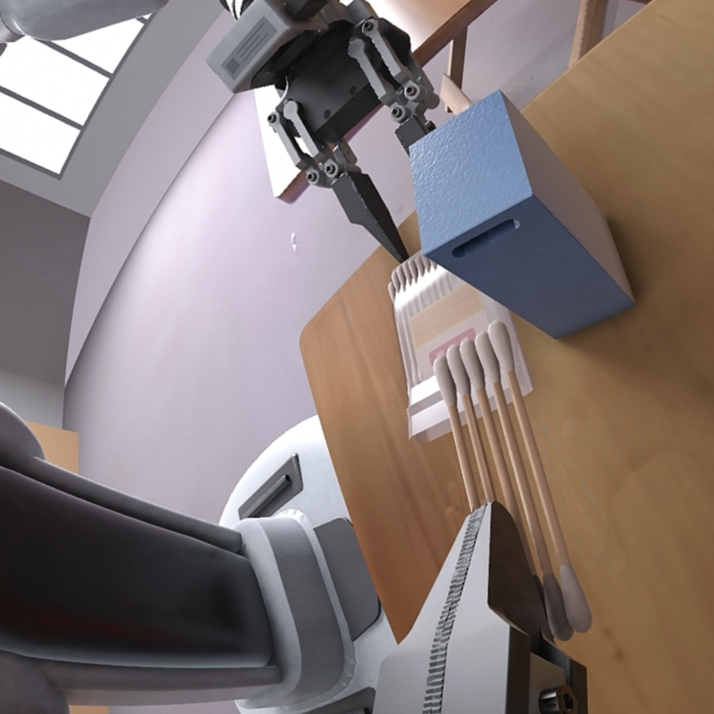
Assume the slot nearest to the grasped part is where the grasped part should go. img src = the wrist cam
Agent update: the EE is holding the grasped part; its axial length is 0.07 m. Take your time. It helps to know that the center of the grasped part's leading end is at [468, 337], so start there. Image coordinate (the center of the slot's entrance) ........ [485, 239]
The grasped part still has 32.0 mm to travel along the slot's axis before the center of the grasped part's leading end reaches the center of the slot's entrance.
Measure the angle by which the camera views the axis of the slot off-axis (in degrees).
54°
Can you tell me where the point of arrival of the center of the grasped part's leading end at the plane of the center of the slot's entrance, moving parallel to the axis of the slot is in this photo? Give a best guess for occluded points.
[450, 230]
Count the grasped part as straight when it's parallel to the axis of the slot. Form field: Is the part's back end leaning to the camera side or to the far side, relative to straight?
The back end leans 5° to the camera side.
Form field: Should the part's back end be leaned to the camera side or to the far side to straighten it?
The back end should be leaned 5° to the far side.
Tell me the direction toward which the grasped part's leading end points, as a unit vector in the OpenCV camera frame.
[-0.23, -0.84, 0.48]
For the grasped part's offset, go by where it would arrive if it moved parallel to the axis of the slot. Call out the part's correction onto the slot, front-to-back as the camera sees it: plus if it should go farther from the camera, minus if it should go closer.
+6.8 mm
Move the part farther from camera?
Yes
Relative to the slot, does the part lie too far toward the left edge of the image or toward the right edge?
It lies too far toward the left edge.
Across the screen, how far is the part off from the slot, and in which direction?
9.0 mm to the left
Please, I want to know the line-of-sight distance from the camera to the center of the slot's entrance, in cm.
14.6 cm
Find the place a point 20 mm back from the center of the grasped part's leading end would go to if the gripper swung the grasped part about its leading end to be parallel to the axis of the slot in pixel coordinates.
[482, 418]
